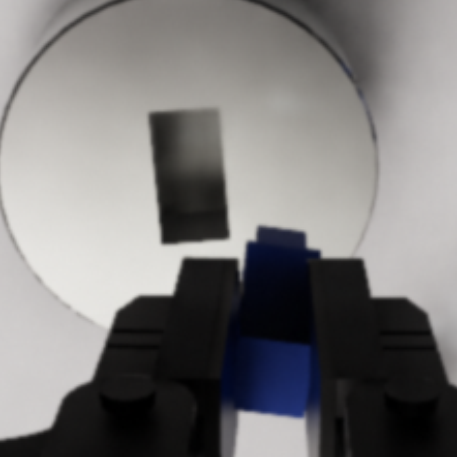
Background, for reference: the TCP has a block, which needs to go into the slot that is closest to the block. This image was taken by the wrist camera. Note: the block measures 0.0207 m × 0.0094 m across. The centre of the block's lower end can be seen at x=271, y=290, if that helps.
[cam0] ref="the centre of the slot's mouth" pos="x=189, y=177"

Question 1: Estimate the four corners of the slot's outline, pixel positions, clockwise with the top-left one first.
x=147, y=112, x=219, y=107, x=230, y=239, x=161, y=245
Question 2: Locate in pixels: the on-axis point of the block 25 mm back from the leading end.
x=272, y=373
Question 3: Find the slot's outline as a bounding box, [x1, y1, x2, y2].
[147, 107, 230, 245]
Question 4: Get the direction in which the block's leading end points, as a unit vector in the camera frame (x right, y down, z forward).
[-0.04, -0.33, 0.94]
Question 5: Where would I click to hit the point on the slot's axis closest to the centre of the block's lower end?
x=191, y=265
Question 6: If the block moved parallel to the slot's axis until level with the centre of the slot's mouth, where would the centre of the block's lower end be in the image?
x=258, y=199
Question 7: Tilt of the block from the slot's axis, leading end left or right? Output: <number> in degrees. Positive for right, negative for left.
3
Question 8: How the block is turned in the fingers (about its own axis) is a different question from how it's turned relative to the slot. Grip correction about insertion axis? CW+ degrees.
-8°
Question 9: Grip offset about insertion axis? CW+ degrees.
+8°
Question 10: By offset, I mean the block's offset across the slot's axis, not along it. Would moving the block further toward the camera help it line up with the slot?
Yes
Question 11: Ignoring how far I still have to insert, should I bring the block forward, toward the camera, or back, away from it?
I should bring it forward.
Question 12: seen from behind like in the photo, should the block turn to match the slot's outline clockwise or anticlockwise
anticlockwise
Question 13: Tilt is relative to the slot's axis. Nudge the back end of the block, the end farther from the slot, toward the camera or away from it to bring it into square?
Away from it
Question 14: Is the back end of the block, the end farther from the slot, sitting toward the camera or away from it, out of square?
Toward the camera
